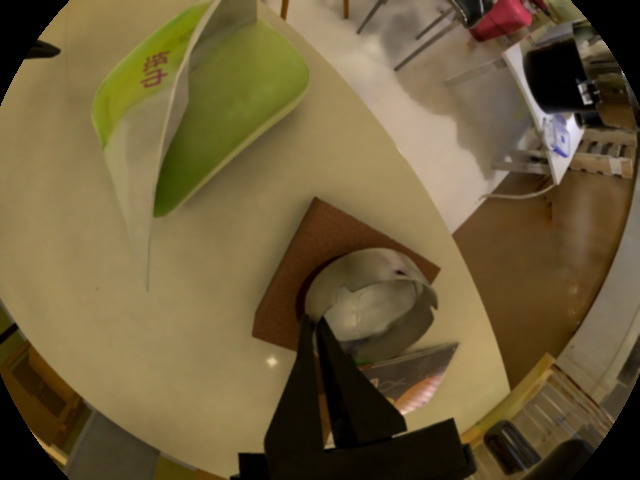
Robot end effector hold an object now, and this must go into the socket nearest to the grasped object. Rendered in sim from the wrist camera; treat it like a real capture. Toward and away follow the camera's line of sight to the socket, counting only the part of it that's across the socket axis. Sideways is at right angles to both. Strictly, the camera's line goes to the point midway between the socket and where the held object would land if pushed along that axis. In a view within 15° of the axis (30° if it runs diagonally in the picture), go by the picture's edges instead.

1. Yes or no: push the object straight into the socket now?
No. Swing the object's tail end 7° right and 12° to the near side, pivoting on its leading end. Shift the object 10.7 mm left and 7.5 mm to the far side. Then slide it straight in.
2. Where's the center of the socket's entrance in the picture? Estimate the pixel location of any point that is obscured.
(351, 305)
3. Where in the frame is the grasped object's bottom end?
(364, 297)
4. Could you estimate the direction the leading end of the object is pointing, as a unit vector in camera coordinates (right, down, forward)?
[-0.15, -0.49, 0.86]
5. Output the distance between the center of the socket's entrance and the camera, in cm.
17.8 cm
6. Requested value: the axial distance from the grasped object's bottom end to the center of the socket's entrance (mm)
9.8 mm
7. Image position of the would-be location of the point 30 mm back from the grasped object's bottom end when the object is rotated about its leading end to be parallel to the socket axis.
(380, 321)
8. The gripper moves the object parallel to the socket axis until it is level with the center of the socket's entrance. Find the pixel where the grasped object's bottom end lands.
(360, 290)
